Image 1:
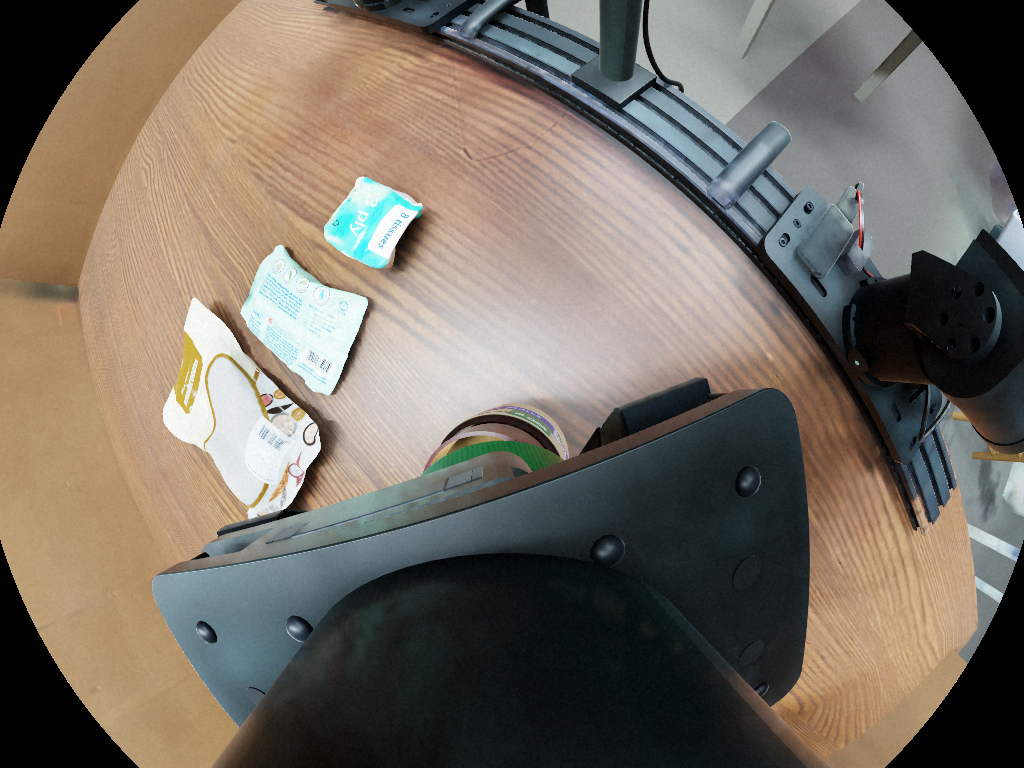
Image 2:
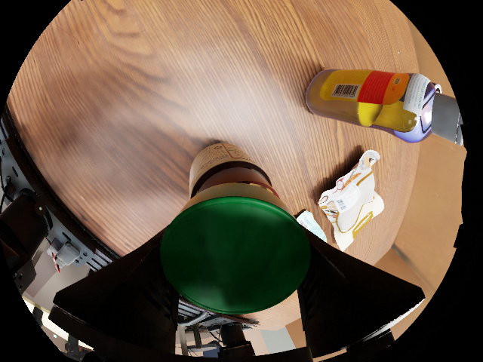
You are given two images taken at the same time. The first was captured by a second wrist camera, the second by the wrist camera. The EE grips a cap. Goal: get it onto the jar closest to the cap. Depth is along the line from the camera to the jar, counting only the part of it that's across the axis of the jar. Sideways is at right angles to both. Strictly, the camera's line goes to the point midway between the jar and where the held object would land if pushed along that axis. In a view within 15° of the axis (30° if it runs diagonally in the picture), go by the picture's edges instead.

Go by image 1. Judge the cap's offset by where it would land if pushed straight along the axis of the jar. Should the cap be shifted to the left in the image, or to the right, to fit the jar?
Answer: It should be shifted to the left.
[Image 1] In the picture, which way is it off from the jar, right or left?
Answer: right
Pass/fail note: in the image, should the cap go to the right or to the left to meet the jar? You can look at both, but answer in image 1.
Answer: To the left
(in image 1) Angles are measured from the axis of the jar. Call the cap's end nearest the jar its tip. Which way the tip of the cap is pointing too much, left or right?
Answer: It points too much to the left.
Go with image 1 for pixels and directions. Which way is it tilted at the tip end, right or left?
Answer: left
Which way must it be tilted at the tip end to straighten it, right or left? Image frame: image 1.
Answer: right
